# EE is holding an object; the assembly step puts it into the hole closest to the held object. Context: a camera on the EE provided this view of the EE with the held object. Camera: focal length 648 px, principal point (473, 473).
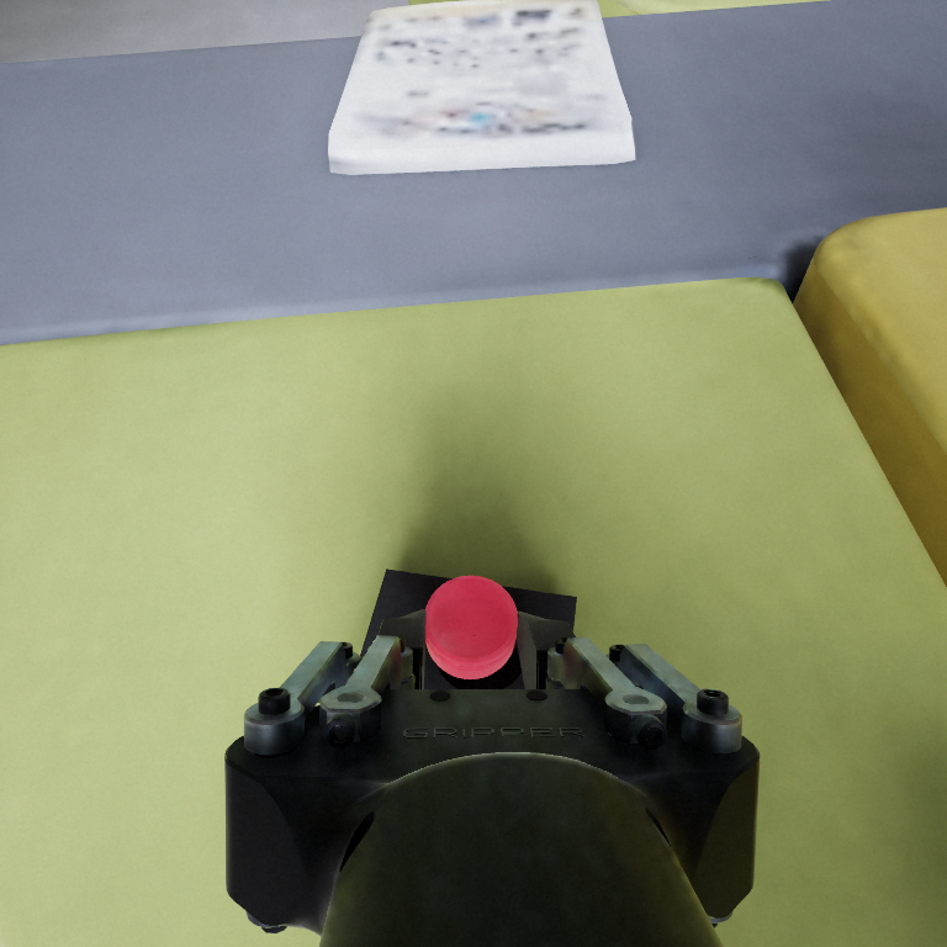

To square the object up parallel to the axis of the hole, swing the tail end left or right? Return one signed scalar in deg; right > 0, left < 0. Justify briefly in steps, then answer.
Bottom at (470, 637)
10 mm back along its center line: (470, 626)
If it were straight, that would be at (468, 626)
The difference has a component of 1.9 px right
At about 2.87 px/mm, that's 1.9 / 2.87 = 0.7 mm
Its tail end leans asin(0.7 / 10) = 4° that way, so its bottom points left
=> -4

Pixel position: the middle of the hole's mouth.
(481, 646)

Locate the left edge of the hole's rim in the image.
(433, 651)

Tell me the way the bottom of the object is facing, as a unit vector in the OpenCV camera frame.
[-0.02, 0.60, 0.80]

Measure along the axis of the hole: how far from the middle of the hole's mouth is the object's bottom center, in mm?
6.6 mm

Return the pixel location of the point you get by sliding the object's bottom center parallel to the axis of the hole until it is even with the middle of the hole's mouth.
(471, 645)

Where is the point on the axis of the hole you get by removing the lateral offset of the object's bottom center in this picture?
(480, 639)
